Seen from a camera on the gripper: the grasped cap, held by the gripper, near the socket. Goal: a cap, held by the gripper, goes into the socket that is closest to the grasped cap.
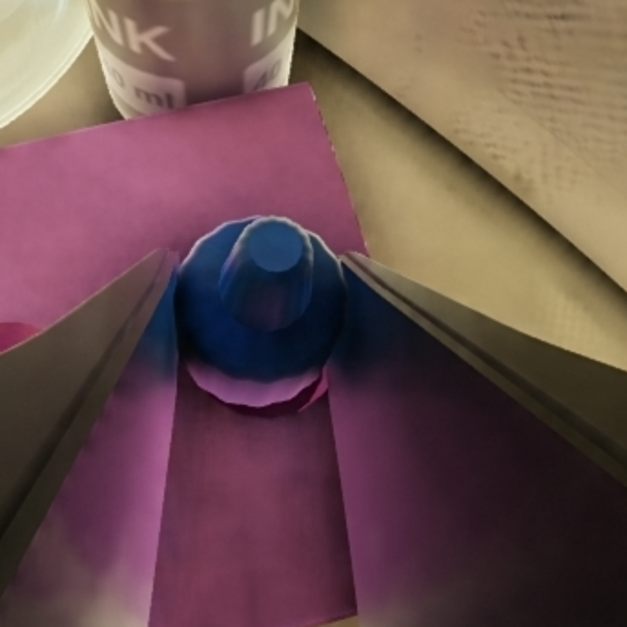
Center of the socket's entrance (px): (265, 341)
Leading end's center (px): (254, 326)
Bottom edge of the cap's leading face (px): (256, 407)
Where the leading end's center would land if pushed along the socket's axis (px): (251, 339)
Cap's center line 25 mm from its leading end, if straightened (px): (267, 268)
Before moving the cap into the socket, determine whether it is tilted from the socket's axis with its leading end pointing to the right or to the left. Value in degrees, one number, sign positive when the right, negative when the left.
-1
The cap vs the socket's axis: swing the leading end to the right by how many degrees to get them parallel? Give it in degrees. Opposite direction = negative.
+1
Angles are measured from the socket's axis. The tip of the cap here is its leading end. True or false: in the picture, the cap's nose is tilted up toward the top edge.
False
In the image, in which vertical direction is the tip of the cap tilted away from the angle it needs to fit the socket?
Down
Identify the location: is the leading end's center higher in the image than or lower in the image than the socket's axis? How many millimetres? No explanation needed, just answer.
Higher, 0.3 mm
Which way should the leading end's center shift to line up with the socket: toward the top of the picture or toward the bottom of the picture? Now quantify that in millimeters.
Down, 0.3 mm
